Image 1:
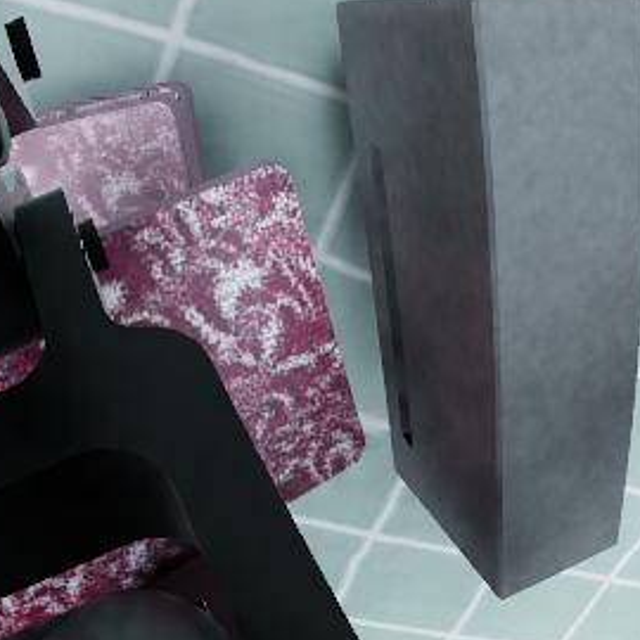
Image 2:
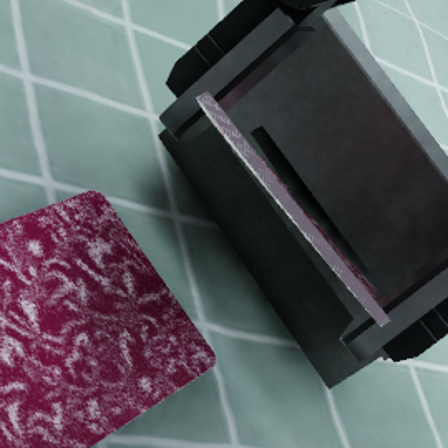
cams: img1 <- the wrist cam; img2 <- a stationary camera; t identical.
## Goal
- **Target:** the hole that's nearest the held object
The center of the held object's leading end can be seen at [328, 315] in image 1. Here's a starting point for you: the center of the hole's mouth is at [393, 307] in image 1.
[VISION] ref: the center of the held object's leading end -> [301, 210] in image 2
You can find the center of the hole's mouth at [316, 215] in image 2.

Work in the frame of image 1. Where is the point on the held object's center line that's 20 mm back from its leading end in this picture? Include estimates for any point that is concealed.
[230, 368]
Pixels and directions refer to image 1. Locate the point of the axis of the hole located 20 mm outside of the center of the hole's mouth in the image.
[287, 338]
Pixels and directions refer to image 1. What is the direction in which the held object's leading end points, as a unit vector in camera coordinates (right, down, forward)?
[0.78, -0.46, 0.42]
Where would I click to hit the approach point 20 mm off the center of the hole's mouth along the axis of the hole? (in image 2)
[296, 221]
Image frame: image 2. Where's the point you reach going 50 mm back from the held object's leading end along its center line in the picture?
[296, 209]
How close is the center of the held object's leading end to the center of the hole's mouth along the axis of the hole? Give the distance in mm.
12.2 mm
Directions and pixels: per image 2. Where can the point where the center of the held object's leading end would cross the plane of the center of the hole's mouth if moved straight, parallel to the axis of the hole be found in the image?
[313, 207]
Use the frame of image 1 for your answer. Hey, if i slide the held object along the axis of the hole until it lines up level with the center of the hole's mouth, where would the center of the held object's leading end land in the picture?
[392, 296]
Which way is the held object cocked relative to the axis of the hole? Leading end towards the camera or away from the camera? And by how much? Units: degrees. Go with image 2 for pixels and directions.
Away, 15.7 degrees
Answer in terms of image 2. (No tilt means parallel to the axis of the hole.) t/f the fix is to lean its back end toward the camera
false
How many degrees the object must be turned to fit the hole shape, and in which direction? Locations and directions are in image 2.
4.5° clockwise
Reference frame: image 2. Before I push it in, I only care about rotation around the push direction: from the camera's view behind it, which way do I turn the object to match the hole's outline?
Clockwise
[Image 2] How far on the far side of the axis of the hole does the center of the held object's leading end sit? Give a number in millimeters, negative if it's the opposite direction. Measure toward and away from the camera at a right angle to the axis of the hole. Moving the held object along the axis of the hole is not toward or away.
+0.3
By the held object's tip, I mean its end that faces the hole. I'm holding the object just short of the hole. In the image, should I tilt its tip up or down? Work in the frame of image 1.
Down
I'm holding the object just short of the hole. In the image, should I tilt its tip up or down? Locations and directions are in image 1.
Down
